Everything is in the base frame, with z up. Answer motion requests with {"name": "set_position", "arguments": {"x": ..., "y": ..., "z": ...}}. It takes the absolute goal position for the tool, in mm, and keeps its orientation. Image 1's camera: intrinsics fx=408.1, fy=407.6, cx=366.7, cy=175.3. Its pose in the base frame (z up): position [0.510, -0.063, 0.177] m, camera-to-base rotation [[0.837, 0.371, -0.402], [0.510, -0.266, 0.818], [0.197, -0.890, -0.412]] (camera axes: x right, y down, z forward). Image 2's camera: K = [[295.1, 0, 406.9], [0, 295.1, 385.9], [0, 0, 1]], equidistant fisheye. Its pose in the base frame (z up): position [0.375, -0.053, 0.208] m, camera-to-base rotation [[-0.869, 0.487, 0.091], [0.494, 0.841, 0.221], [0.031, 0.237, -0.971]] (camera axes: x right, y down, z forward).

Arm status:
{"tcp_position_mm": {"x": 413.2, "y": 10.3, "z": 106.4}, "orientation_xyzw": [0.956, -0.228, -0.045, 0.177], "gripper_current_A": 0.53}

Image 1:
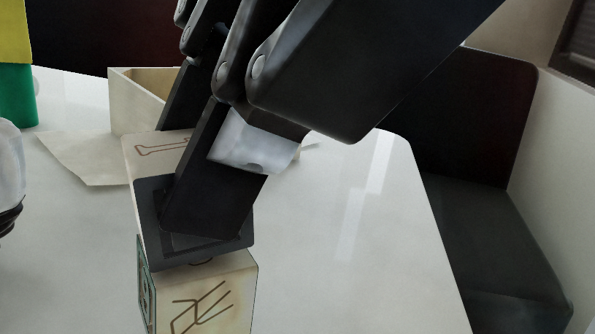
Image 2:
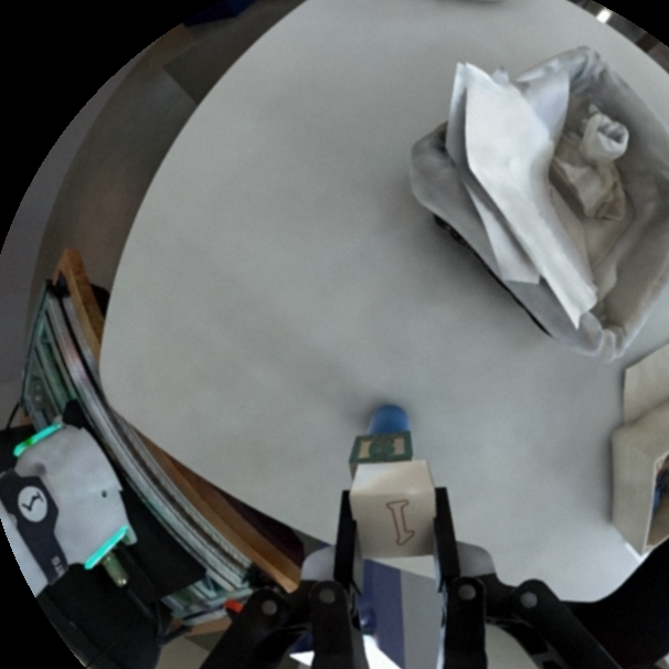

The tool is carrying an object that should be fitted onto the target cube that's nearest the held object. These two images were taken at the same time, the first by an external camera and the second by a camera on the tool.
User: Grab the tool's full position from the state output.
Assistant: {"x": 413.2, "y": 10.3, "z": 106.4}
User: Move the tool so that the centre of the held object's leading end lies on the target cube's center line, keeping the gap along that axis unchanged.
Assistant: {"name": "set_position", "arguments": {"x": 417.6, "y": 8.2, "z": 106.4}}
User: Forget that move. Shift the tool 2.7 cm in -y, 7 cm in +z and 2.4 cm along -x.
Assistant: {"name": "set_position", "arguments": {"x": 389.2, "y": -16.7, "z": 176.4}}
